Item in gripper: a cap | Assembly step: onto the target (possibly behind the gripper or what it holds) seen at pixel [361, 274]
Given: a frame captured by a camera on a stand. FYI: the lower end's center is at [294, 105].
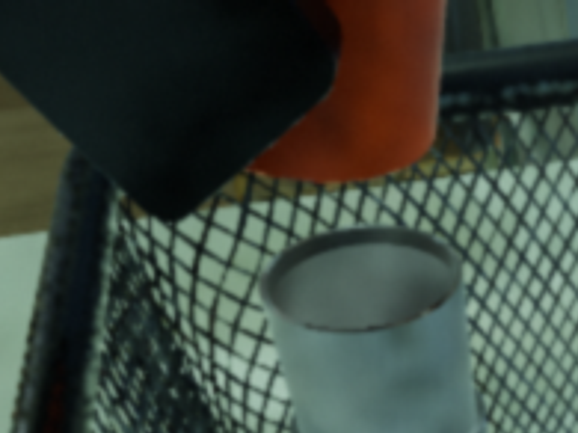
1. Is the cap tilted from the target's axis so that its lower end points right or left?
Left
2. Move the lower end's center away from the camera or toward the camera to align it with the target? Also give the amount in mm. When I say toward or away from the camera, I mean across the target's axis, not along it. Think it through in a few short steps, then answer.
Lower end at [294, 105], target at [361, 274]
Gap along the axis ≈ 17.9 mm
Pushed straight on, it lands at [335, 287]
Its miss has a component of 9.6 px toward the camera
Scale that way ≈ 4.61 px/mm
Offset = 9.6 / 4.61 = 2.1 mm
=> Away, 2.1 mm
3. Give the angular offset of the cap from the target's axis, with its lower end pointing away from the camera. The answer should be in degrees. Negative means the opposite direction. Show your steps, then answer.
If it were straight, the cap would be seen about 71° from end-on
It's seen about 66° from end-on
Its tail end leans 71 - 66 = 5° toward the camera, so its lower end points away from the camera
=> 5
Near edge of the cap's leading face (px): [306, 183]
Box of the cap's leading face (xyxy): [142, 36, 435, 184]
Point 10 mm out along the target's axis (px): [343, 180]
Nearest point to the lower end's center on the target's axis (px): [326, 92]
